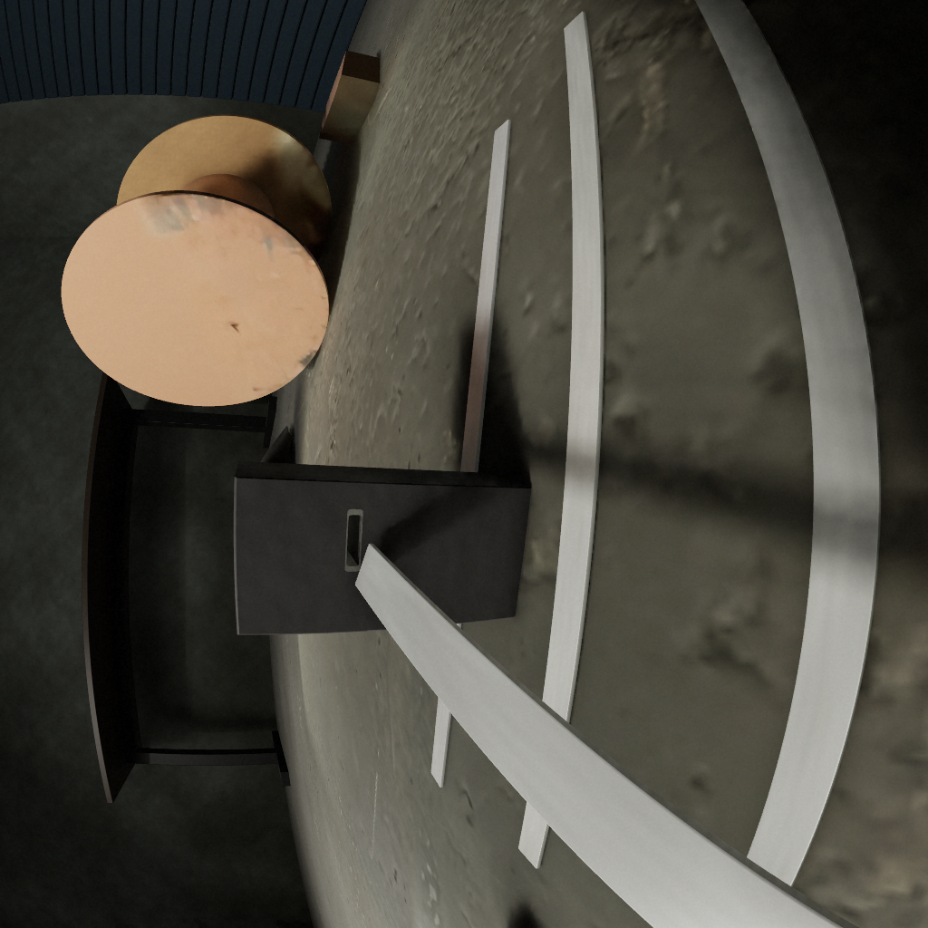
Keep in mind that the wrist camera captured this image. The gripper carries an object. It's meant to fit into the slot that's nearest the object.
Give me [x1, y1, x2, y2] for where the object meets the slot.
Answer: [290, 500, 450, 660]
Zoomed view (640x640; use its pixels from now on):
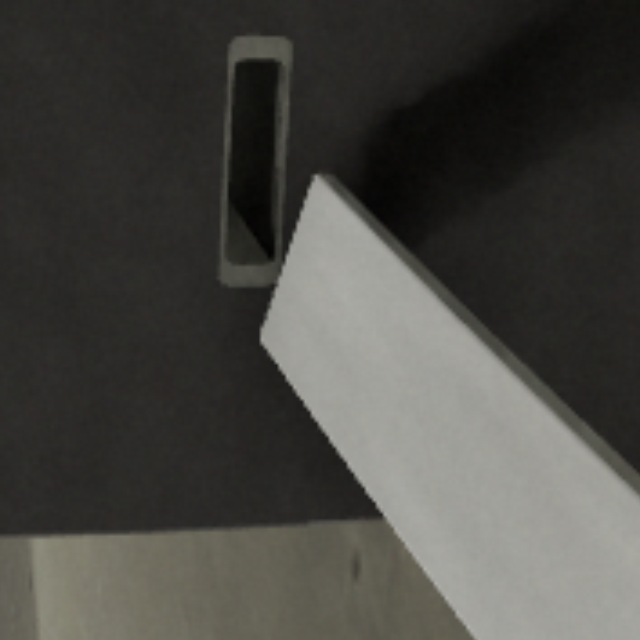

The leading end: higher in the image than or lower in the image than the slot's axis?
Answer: lower

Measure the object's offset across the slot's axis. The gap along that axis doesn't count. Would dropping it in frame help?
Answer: No

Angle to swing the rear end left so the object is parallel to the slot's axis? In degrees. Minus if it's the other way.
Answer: 2

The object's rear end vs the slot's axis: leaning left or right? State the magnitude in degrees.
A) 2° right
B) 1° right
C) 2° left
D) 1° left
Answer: A

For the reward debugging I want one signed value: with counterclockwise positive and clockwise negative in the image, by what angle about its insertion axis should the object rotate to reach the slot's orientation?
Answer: 16°

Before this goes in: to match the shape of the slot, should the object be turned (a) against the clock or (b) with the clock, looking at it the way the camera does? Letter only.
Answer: a

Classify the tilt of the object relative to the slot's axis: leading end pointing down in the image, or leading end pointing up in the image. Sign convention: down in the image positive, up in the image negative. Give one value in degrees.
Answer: 0

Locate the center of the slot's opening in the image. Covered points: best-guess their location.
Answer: (254, 163)

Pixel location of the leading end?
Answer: (297, 259)

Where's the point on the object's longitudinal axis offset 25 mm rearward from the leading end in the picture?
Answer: (399, 382)

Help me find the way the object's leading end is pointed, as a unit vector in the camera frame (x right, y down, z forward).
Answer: [-0.45, -0.13, 0.88]

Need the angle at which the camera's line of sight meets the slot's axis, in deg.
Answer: 20°

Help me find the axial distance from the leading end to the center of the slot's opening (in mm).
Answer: 2 mm

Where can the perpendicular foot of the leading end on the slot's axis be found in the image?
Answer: (260, 171)

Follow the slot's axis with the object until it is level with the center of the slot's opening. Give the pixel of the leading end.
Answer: (291, 250)
